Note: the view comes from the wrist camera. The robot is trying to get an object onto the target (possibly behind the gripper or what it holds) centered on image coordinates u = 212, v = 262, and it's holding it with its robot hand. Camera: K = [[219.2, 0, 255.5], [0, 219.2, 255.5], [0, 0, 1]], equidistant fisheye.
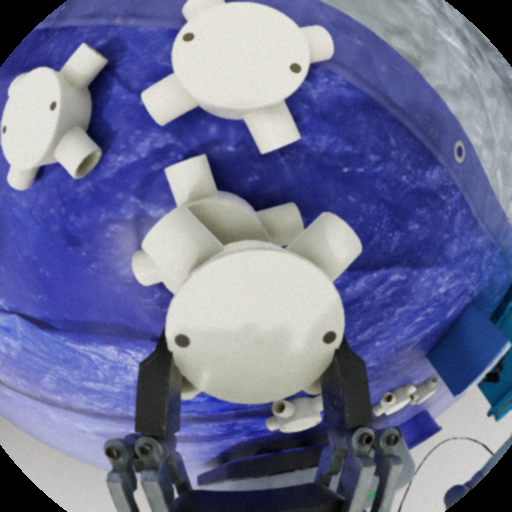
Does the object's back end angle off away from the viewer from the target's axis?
no

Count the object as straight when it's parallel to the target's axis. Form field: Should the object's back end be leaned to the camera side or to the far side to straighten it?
The back end should be leaned 18° to the far side.

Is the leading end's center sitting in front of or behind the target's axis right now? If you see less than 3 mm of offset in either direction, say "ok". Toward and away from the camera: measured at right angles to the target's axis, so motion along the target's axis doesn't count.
behind
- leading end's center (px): (250, 304)
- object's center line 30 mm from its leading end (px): (257, 334)
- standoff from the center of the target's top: 19 mm
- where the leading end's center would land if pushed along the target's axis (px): (247, 283)
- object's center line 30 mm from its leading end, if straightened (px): (258, 351)
